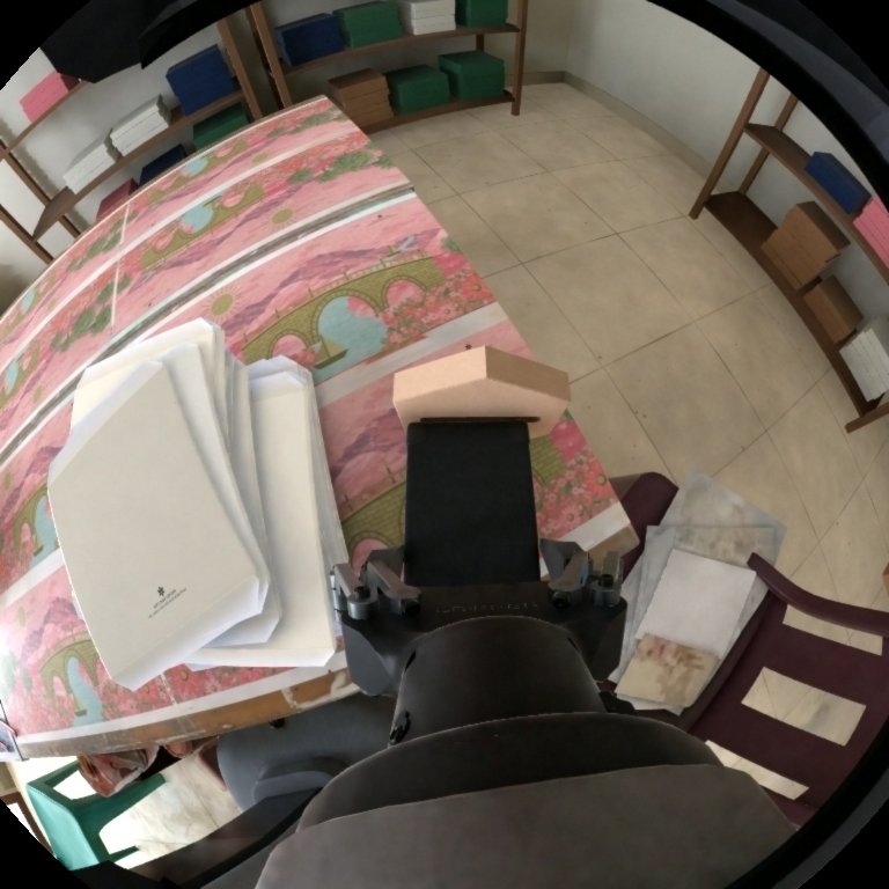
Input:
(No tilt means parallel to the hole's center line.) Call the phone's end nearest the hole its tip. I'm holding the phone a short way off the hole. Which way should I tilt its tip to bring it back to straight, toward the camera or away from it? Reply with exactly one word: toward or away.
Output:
toward

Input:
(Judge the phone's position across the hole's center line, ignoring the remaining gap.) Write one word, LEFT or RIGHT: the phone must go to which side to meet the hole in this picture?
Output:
RIGHT

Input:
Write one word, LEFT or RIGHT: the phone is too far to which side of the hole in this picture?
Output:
LEFT

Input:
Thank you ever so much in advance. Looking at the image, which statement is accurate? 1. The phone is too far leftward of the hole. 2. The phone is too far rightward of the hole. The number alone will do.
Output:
1
